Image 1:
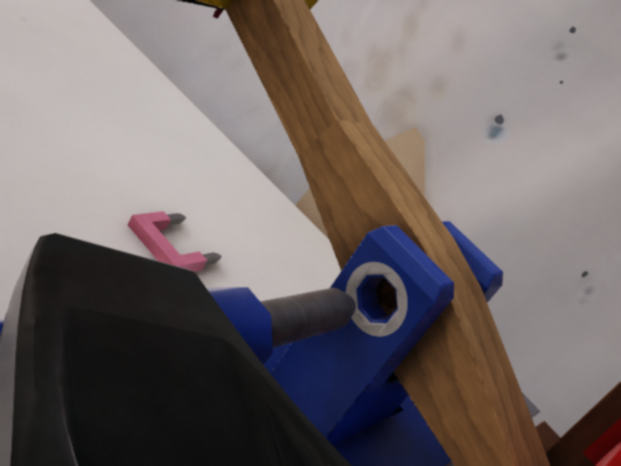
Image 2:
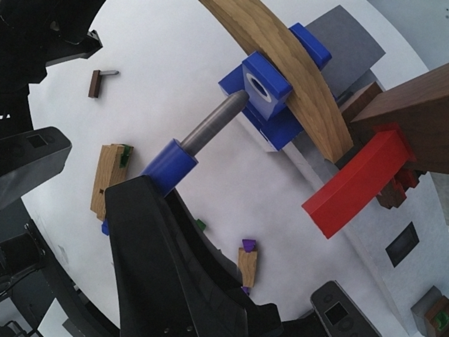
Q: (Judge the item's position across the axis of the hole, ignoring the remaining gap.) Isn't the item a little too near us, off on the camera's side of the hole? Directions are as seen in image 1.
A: No

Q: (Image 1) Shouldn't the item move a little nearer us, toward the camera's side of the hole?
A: Yes

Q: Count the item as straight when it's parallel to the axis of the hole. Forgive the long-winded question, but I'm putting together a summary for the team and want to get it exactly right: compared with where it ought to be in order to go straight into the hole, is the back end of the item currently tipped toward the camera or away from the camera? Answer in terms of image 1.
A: Toward
